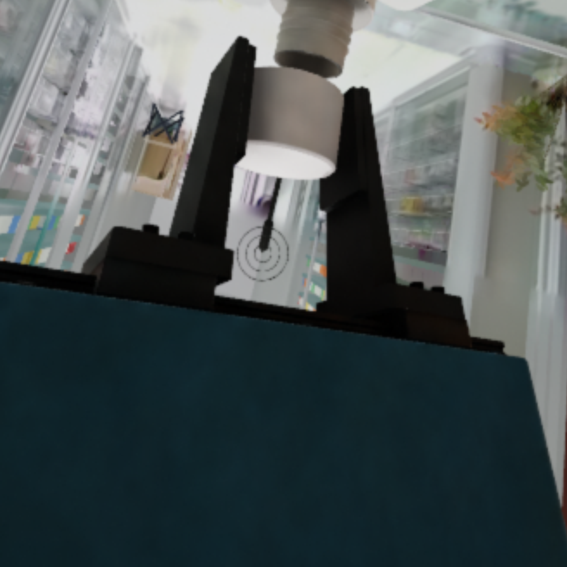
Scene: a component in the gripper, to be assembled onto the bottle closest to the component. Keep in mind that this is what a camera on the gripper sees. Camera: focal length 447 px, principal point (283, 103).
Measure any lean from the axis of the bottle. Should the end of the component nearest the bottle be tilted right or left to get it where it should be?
right

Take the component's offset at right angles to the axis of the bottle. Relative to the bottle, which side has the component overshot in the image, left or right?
Left

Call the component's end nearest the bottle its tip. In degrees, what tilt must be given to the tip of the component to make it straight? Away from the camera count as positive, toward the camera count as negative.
-7°

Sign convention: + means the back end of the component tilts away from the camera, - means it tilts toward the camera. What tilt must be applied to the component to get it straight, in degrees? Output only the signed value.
+7
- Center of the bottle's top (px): (307, 65)
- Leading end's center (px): (288, 92)
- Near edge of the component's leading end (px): (292, 67)
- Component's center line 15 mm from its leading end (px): (281, 131)
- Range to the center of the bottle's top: 16.6 cm
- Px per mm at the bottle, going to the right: 2.7
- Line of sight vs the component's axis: 66 degrees
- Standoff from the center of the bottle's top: 12.0 mm
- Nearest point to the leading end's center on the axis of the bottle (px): (300, 95)
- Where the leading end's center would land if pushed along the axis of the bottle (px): (295, 62)
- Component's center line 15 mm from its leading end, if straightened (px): (278, 132)
